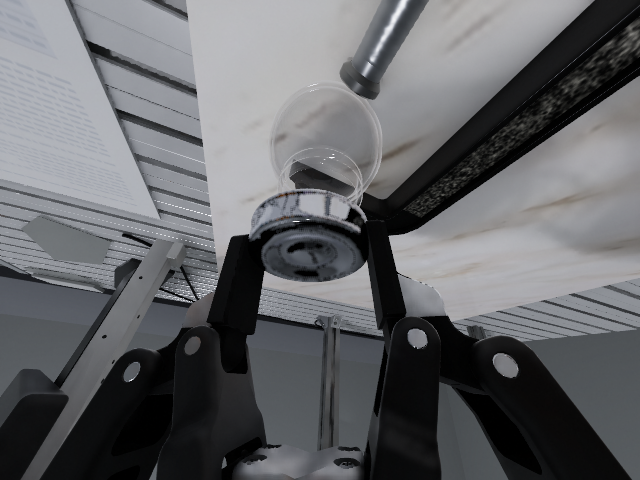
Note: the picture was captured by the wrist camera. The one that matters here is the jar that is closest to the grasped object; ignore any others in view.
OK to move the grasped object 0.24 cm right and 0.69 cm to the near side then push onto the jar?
No. That move goes the wrong way. Swing the grasped object's rear end 4 degrees left, pivoting on its leading end. Shift the grasped object 0.24 cm right and 0.69 cm to the far side. Then push it straight on.
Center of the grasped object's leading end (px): [310, 232]
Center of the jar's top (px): [319, 201]
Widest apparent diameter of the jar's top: 86 px
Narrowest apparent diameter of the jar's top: 62 px
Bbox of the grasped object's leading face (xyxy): [251, 187, 367, 260]
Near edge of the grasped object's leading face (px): [315, 187]
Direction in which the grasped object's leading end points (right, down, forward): [0.01, -0.82, 0.58]
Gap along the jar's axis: 2.75 cm
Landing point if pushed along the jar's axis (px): [315, 191]
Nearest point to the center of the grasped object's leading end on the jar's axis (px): [314, 241]
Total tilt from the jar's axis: 4 degrees
